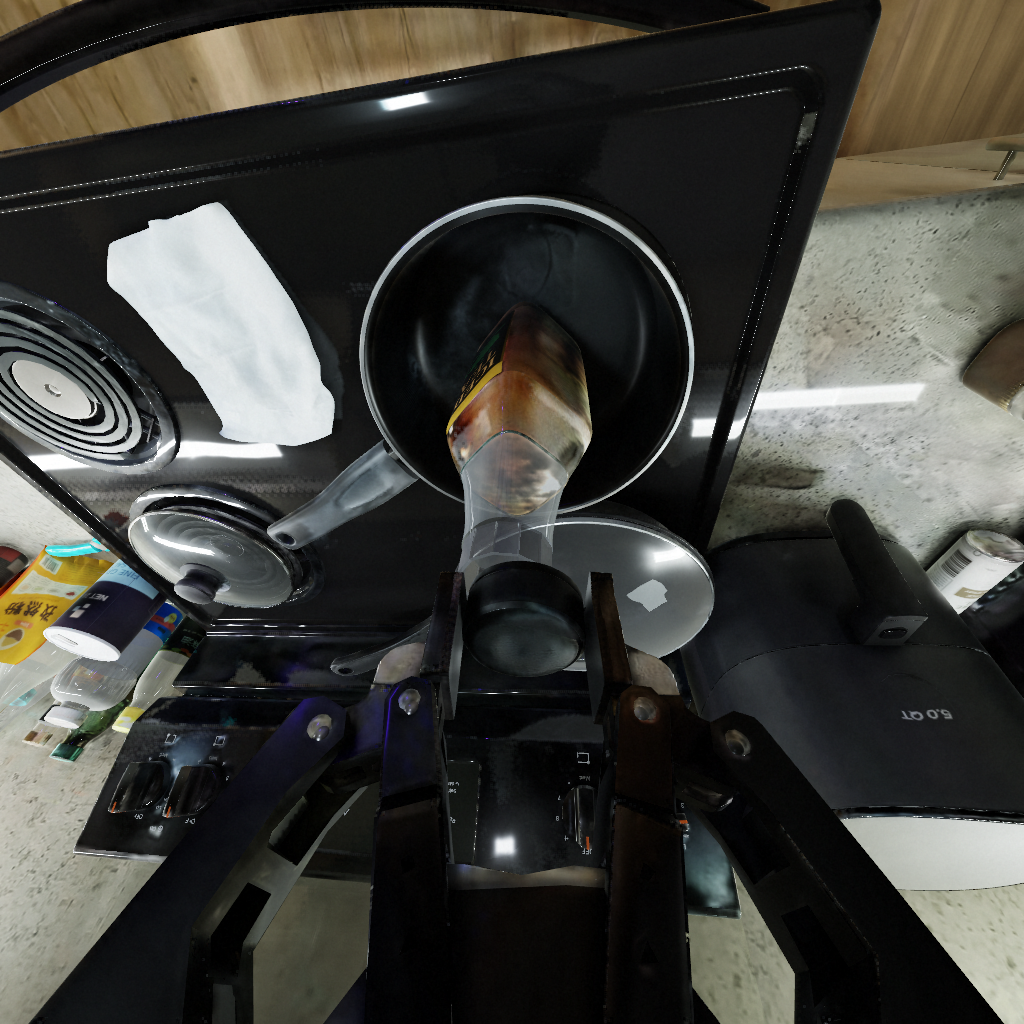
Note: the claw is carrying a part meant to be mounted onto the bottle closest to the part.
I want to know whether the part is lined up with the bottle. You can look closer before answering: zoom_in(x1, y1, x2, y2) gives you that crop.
zoom_in(400, 450, 670, 720)
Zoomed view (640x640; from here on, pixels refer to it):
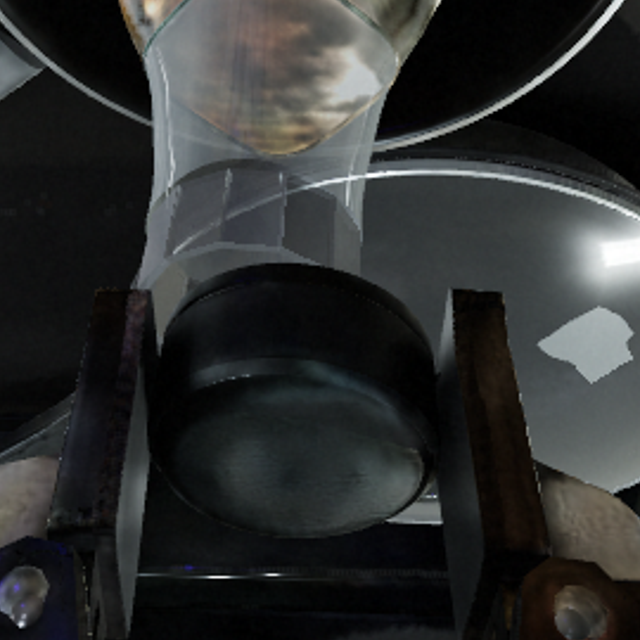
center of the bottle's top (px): (247, 315)
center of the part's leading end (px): (298, 351)
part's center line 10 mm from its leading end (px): (296, 406)
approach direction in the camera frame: [0.07, -0.69, 0.72]
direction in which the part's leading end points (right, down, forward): [0.06, -0.59, 0.81]
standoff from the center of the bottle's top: 6.0 mm
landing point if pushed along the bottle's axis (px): (300, 318)
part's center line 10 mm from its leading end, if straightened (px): (295, 411)

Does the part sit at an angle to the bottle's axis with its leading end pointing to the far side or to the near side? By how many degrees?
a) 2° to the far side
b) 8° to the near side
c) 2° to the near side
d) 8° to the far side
d

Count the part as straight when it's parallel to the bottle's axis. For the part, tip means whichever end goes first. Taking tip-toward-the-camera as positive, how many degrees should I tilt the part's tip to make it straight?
8 degrees

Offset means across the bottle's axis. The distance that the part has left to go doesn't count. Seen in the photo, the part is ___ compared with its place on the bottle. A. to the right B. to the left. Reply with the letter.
A

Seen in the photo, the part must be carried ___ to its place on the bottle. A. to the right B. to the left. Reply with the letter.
B
